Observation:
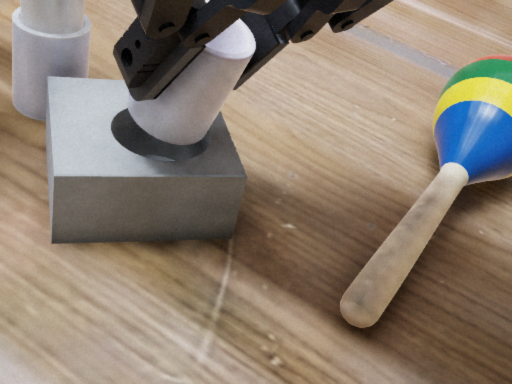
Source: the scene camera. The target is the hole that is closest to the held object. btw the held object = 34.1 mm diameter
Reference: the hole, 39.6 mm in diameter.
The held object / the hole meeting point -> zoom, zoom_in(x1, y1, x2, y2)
zoom_in(70, 0, 290, 220)
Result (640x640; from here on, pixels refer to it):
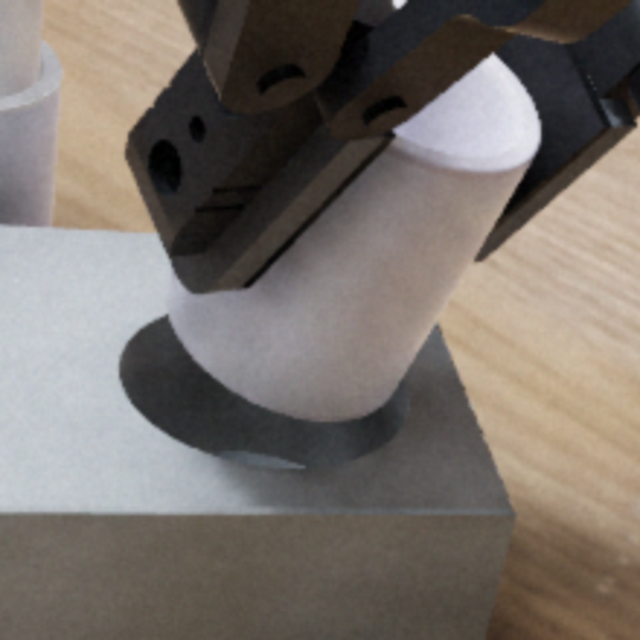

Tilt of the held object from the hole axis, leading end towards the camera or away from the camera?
Away

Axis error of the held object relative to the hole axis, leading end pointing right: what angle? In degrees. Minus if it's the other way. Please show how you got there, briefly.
Leading end at (283, 331)
20 mm back along its center line: (341, 221)
If it were straight, that would be at (303, 200)
The difference has a component of 40.3 px right
At about 7.82 px/mm, that's 40.3 / 7.82 = 5.2 mm
Its top leans asin(5.2 / 20) = 15° that way, so its leading end points left
=> -15

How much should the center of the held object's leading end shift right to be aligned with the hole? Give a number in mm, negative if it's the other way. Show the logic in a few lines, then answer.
Leading end at (283, 331), hole at (266, 381)
Gap along the axis ≈ 7.2 mm
Pushed straight in, it lands at (276, 375)
Its miss has a component of 9.2 px right
Scale that way ≈ 7.37 px/mm
Offset = 9.2 / 7.37 = 1.2 mm
=> -1.2
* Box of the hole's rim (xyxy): [119, 303, 409, 468]
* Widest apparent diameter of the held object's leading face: 254 px
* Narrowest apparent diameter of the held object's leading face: 151 px
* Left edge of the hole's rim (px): (120, 357)
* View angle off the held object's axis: 53°
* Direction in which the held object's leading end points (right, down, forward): [-0.46, 0.63, 0.63]
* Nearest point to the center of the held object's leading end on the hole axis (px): (273, 336)
